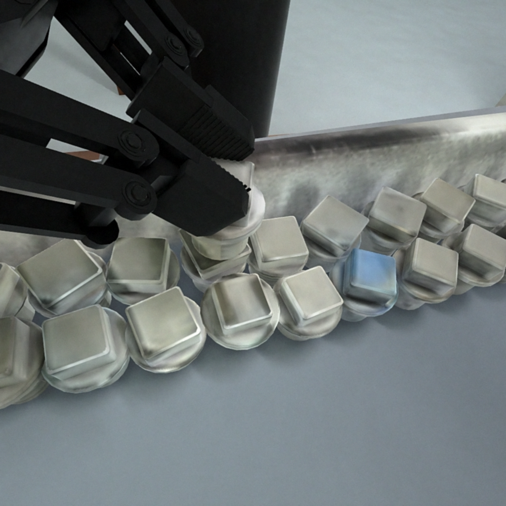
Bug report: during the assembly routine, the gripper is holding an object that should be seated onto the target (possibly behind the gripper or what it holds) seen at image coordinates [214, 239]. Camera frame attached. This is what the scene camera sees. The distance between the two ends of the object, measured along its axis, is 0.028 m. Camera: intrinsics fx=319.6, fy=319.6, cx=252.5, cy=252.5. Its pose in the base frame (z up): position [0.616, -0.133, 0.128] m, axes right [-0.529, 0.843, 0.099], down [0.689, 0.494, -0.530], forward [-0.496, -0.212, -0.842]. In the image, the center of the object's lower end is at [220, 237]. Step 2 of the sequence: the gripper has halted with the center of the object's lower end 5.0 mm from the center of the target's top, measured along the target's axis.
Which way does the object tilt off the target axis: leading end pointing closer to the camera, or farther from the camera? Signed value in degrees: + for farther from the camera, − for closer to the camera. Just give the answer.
0
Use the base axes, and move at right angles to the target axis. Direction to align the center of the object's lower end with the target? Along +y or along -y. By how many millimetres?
-y, 3.1 mm
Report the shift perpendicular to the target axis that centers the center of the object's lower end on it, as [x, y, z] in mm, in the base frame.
[-0.9, -3.1, 0.0]
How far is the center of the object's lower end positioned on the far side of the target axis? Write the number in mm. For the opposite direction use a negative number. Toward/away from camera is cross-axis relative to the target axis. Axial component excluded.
-2.5
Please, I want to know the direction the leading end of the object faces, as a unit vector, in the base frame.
[0.00, 0.00, -1.00]
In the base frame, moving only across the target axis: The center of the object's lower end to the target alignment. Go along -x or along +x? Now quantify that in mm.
-x, 0.9 mm
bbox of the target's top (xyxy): [175, 209, 253, 273]
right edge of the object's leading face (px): [247, 238]
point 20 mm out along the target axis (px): [214, 203]
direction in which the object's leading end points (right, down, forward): [-0.10, 0.53, 0.84]
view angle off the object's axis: 35°
